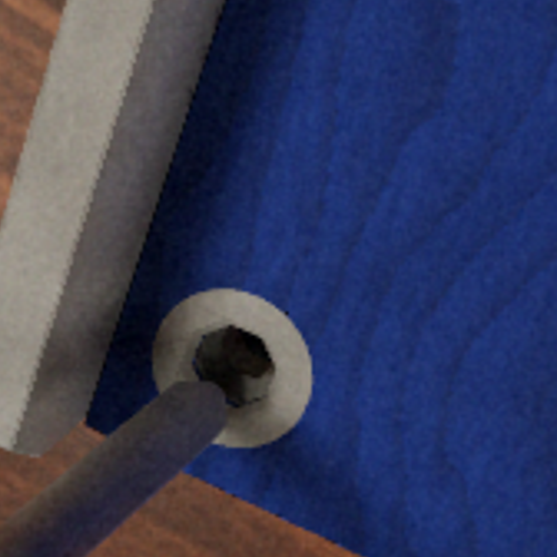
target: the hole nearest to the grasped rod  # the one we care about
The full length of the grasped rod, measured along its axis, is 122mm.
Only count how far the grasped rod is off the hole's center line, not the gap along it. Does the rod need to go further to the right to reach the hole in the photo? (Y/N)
Y

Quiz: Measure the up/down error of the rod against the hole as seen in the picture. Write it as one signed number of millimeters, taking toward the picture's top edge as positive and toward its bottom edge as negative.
-2.4 mm

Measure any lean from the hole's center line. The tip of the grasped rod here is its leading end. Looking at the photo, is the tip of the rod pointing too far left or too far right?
It's pointing too far right.

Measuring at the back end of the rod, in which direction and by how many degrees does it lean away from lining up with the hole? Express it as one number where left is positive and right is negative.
+2°

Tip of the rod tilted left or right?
Right
